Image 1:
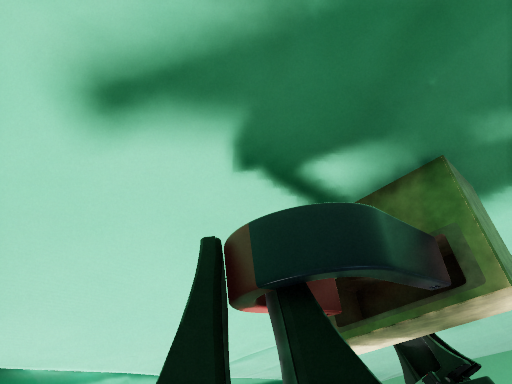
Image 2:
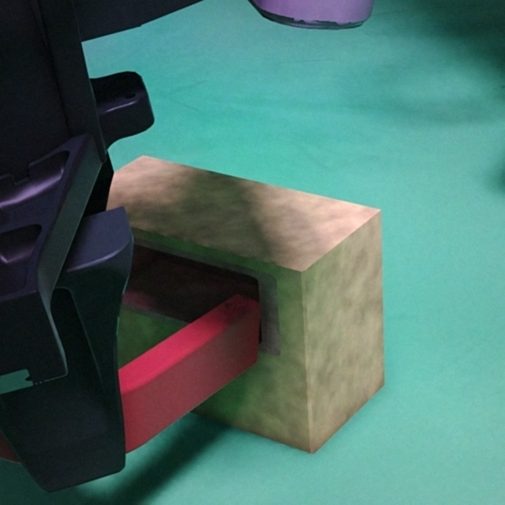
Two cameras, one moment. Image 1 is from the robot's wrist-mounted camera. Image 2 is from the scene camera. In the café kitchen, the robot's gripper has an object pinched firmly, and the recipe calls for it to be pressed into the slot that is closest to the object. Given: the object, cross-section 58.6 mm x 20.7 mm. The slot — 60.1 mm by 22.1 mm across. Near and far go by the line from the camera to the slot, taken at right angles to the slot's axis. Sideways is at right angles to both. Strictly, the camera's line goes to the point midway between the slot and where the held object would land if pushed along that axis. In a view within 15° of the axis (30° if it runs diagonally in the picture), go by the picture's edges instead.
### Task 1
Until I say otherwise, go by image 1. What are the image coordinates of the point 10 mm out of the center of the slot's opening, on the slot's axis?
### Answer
[376, 279]
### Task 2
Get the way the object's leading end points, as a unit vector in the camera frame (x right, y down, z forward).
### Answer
[0.68, 0.26, 0.69]
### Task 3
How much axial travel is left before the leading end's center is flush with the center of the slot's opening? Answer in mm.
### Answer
4 mm
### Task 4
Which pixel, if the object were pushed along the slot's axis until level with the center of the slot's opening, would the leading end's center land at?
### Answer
[380, 280]
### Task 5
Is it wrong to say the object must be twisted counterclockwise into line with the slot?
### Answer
No
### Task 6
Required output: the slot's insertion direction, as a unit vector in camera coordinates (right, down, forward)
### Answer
[0.68, 0.33, 0.65]
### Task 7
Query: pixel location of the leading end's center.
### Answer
[377, 279]
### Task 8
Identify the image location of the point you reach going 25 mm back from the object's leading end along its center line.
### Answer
[348, 273]
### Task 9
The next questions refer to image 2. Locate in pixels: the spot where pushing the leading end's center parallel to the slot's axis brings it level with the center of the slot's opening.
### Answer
[183, 295]
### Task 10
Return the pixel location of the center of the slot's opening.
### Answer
[175, 287]
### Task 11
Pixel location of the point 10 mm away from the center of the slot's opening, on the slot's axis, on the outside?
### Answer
[154, 302]
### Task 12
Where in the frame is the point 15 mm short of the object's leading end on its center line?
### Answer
[144, 320]
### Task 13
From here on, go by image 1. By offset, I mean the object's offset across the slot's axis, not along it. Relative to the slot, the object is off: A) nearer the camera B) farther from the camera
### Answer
B
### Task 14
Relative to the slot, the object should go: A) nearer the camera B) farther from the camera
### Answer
A
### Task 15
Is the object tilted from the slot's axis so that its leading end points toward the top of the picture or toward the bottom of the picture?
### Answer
up
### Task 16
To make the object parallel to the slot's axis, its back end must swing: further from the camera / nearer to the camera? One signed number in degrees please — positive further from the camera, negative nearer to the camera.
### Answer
3
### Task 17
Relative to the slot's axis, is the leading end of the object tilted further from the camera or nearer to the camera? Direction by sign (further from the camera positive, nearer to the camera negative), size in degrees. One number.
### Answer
3
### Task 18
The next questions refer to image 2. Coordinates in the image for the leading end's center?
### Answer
[176, 301]
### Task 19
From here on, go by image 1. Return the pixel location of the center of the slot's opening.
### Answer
[387, 283]
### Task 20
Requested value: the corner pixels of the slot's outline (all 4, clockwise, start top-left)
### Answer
[326, 283], [443, 232], [468, 283], [337, 328]
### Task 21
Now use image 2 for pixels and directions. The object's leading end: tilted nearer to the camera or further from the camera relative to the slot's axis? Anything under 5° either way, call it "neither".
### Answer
neither
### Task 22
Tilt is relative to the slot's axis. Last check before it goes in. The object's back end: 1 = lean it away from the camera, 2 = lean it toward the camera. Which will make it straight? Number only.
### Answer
1
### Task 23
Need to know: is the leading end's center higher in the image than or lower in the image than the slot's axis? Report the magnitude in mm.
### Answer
3 mm lower
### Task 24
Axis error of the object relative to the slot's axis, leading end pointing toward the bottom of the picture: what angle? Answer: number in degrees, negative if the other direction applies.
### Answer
3
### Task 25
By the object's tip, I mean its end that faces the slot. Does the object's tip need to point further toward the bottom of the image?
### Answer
No
